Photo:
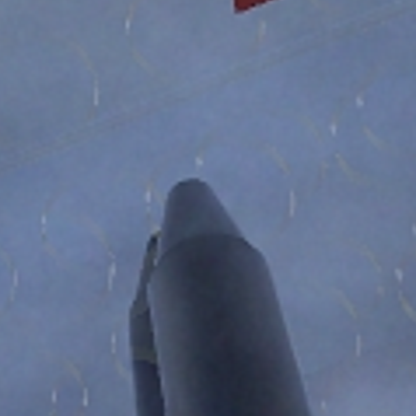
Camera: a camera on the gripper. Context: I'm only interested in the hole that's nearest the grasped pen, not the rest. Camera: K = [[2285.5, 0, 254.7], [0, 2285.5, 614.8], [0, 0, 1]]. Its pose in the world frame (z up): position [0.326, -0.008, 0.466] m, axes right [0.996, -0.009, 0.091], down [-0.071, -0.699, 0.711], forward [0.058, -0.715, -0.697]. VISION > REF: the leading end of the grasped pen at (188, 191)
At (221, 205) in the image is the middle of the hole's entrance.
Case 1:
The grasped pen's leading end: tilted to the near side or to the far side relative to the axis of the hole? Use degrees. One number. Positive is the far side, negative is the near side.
0
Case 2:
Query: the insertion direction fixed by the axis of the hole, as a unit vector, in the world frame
[0.00, 0.00, -1.00]
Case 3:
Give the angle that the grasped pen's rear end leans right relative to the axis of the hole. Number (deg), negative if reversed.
3
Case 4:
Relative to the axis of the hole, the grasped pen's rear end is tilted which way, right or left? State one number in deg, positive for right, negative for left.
3
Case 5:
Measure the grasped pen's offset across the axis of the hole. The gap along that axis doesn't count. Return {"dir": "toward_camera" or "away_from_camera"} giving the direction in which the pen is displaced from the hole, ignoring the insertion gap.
{"dir": "toward_camera"}
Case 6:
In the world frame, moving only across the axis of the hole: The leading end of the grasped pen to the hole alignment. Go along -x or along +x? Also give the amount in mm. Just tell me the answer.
+x, 3 mm
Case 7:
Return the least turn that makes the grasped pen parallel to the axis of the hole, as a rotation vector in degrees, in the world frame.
[0, -3, 0]
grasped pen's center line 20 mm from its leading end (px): (221, 338)
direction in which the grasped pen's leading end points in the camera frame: [-0.15, -0.70, 0.70]
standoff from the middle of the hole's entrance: 4 mm
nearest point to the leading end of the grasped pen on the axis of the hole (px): (224, 231)
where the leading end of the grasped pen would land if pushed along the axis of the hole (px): (185, 165)
